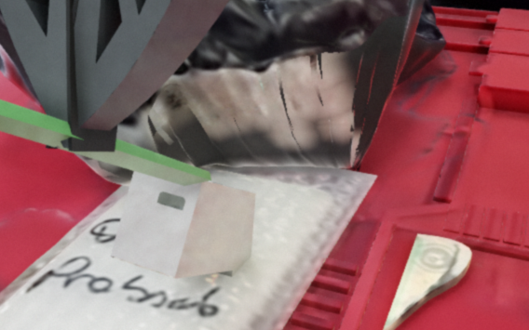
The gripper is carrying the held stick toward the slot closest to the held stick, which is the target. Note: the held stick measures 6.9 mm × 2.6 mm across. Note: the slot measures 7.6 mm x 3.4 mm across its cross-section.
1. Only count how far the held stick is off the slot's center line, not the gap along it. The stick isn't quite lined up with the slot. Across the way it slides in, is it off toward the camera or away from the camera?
toward

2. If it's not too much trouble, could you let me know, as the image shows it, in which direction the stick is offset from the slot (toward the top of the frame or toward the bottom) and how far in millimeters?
Toward the top of the frame, 7 mm

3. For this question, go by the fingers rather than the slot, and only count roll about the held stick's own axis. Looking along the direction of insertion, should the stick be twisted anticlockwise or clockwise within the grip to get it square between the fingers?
clockwise

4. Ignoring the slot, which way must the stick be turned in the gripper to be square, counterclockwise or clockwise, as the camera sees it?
It must be turned clockwise in the gripper.

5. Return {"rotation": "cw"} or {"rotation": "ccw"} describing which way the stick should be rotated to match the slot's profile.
{"rotation": "cw"}

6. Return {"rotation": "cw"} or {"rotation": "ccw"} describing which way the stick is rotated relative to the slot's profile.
{"rotation": "ccw"}
